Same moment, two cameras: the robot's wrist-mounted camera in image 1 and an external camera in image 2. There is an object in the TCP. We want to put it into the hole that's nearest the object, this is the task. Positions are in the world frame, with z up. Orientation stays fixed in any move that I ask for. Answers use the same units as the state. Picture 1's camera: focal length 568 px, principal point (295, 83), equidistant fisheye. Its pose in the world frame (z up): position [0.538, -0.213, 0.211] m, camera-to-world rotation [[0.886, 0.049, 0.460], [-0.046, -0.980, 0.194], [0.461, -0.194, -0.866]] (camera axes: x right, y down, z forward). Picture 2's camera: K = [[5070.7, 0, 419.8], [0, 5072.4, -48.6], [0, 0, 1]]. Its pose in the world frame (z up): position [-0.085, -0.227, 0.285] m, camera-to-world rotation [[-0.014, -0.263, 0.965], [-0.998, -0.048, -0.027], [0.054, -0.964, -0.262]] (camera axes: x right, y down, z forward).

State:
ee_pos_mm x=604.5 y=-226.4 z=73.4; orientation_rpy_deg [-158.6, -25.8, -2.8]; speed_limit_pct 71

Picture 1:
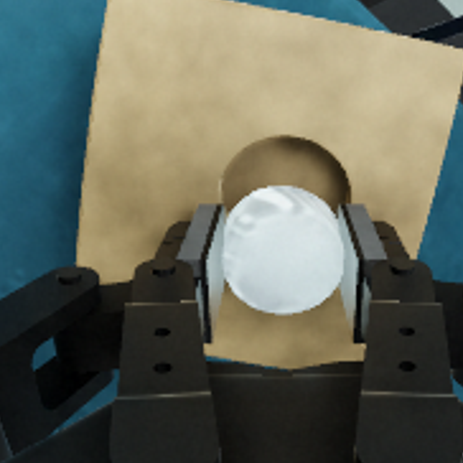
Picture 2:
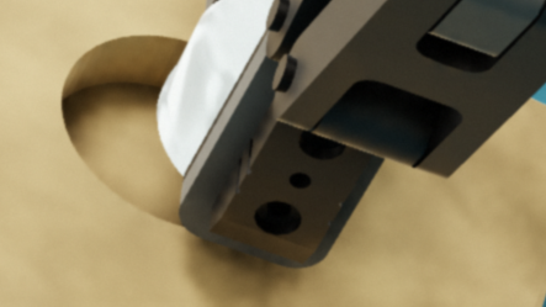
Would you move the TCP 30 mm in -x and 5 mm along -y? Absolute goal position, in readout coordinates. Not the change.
x=574.5 y=-231.4 z=73.4
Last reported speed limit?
71%
